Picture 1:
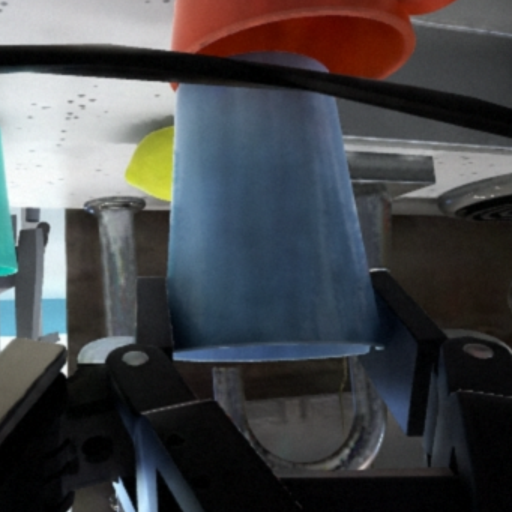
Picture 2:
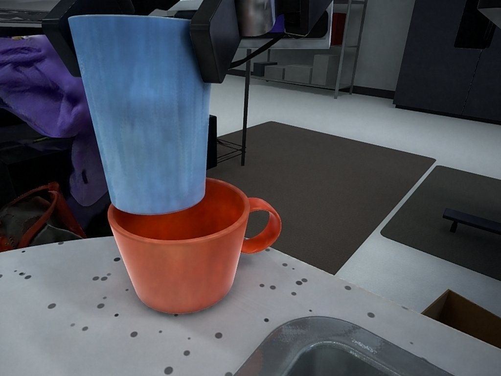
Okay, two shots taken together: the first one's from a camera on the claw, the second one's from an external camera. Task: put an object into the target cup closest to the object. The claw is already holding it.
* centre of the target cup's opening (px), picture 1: [287, 70]
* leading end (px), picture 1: [251, 87]
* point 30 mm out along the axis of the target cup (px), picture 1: [299, 188]
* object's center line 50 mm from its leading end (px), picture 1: [265, 285]
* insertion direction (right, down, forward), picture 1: [-0.06, -0.99, 0.16]
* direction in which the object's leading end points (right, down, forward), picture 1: [-0.02, -0.97, 0.23]
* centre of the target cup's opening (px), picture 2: [181, 203]
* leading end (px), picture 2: [159, 196]
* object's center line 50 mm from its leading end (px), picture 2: [149, 70]
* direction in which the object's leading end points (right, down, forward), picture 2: [-0.02, 0.93, 0.36]
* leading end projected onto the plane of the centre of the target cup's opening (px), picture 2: [160, 202]
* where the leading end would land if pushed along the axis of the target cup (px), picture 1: [250, 76]

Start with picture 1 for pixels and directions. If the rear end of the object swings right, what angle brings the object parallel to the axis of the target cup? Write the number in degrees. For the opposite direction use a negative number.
1

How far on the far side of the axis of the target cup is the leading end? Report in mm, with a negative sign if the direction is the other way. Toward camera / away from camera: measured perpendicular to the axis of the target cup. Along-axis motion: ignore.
0.3

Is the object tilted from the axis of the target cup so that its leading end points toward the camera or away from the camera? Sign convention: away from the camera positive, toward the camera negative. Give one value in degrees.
4

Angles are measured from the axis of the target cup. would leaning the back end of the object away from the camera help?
yes
